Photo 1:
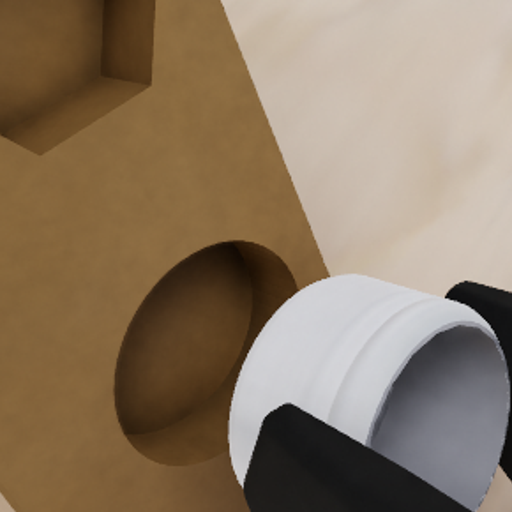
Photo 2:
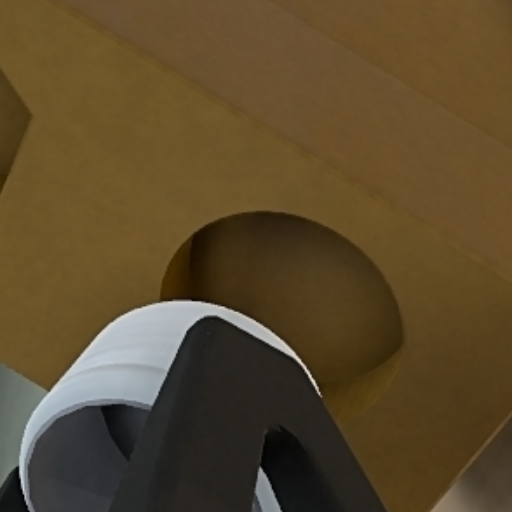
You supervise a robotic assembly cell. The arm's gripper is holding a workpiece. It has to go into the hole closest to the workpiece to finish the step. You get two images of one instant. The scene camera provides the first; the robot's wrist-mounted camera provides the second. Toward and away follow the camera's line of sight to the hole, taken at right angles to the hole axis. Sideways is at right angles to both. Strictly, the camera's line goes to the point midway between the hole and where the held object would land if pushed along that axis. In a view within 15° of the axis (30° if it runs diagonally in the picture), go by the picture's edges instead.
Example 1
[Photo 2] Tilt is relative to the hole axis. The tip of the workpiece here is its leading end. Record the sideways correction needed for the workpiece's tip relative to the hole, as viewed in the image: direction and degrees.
Left, 2.6°
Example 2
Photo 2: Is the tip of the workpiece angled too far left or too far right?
Too far right
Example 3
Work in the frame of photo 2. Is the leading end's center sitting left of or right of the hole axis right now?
Left
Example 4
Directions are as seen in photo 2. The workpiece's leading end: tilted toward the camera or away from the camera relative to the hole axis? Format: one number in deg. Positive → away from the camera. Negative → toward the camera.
1.1
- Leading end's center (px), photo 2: (208, 410)
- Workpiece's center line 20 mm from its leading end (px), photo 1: (432, 437)
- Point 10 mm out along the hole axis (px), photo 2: (258, 364)
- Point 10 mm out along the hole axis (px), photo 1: (259, 372)
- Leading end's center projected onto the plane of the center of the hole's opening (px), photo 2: (261, 316)
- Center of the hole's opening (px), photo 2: (278, 326)
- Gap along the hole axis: 23.6 mm
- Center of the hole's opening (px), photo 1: (217, 351)
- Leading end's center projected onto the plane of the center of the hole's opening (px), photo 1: (210, 339)
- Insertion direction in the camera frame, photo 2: [0.31, -0.55, 0.78]
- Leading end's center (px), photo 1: (317, 389)
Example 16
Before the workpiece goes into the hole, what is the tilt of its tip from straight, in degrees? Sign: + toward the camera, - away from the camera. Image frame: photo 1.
-1.9°
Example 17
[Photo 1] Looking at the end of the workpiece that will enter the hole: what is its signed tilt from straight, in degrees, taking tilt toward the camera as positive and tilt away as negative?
-1.9°
